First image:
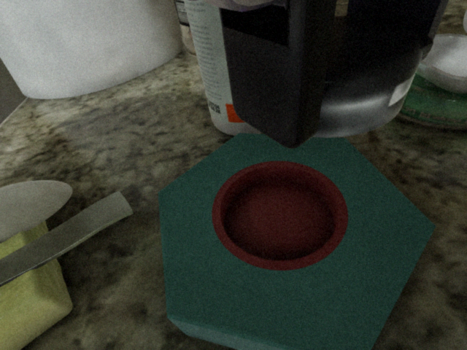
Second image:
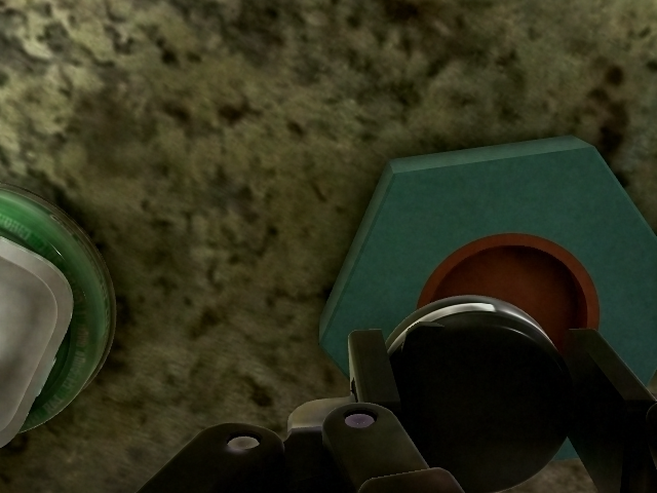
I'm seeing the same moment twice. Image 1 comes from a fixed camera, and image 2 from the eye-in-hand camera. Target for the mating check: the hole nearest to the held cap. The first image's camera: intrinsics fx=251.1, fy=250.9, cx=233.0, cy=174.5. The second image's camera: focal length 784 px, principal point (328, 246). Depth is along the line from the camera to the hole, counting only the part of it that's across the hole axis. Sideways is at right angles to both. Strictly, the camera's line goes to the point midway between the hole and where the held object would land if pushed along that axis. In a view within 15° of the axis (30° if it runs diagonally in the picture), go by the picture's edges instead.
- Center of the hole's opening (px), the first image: (276, 205)
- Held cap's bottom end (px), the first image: (321, 94)
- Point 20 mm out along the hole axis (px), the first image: (275, 167)
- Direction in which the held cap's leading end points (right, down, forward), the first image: [0.12, 0.69, 0.72]
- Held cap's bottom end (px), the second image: (465, 381)
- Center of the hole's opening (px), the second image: (506, 322)
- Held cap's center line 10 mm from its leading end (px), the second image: (473, 401)
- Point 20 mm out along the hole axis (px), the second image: (524, 353)
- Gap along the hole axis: 37.8 mm
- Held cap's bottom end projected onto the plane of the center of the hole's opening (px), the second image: (442, 317)
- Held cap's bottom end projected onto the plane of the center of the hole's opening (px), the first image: (310, 183)

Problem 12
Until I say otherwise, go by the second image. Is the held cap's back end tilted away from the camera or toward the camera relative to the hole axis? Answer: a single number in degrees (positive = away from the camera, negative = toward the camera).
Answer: -1

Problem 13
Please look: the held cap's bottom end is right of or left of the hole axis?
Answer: Left

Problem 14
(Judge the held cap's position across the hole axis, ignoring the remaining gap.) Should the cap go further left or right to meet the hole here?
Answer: right

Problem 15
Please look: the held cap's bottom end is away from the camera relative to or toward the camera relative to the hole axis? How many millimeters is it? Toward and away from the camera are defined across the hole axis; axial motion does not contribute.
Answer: 8.5 mm toward

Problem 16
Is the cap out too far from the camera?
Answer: No
